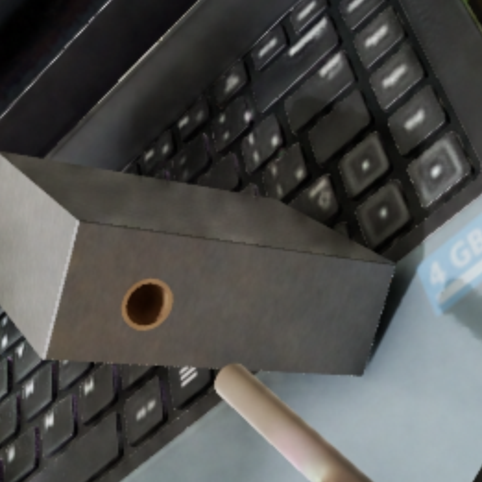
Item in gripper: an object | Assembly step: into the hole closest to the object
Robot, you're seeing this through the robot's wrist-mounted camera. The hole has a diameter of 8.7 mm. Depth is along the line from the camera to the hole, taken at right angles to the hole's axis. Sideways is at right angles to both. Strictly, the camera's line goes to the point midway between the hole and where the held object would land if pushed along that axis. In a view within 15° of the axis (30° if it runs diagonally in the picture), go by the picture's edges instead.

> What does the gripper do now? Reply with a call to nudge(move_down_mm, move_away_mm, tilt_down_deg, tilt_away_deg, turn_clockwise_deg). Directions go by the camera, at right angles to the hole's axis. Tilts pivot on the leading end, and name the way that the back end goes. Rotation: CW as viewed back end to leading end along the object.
nudge(0.0, -8.7, 0, -7, 0)
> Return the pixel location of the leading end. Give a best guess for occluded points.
(227, 376)
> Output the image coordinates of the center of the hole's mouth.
(147, 304)
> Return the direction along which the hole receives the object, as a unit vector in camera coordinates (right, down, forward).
[-0.53, -0.27, 0.80]
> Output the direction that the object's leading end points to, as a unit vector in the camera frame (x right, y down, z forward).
[-0.59, -0.35, 0.72]
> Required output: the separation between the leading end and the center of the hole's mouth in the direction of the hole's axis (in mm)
22.8
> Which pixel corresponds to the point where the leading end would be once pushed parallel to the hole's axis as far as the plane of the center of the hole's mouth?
(175, 329)
